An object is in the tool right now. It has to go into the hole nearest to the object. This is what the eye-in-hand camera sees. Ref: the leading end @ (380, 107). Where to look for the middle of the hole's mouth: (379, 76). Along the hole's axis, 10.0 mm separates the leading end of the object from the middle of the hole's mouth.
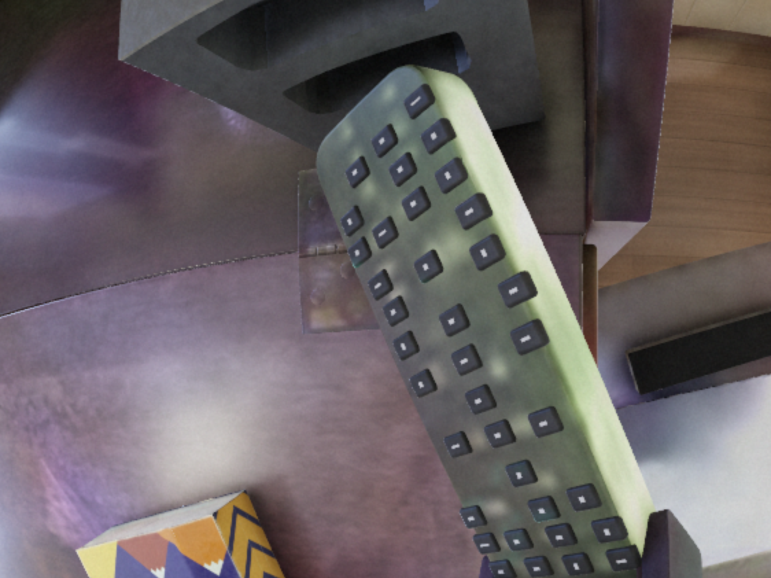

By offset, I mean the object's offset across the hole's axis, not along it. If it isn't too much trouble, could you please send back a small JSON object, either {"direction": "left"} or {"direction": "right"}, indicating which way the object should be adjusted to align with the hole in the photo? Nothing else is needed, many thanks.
{"direction": "right"}

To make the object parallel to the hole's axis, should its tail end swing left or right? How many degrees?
Left, 11°

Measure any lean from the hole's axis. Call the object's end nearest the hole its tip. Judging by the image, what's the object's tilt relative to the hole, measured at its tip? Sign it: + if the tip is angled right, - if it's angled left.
-11°

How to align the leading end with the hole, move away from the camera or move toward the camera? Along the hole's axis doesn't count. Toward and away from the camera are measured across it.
Away

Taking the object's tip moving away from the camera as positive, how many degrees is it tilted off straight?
6°

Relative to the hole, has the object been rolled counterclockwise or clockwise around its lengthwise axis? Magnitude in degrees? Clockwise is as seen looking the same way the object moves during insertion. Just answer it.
Counterclockwise, 28°

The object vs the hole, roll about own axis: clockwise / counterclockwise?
Counterclockwise

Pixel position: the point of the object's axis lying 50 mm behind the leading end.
(458, 286)

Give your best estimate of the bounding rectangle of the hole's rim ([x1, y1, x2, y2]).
[276, 30, 475, 117]

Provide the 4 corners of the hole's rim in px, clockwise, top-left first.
(276, 91), (457, 30), (475, 69), (318, 117)

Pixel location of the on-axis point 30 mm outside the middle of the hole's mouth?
(396, 183)

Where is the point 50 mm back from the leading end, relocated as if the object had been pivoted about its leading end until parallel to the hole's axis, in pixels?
(416, 302)

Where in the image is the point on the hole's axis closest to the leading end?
(384, 110)

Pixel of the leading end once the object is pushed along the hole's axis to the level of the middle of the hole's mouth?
(375, 73)

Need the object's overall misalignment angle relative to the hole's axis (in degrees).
13°
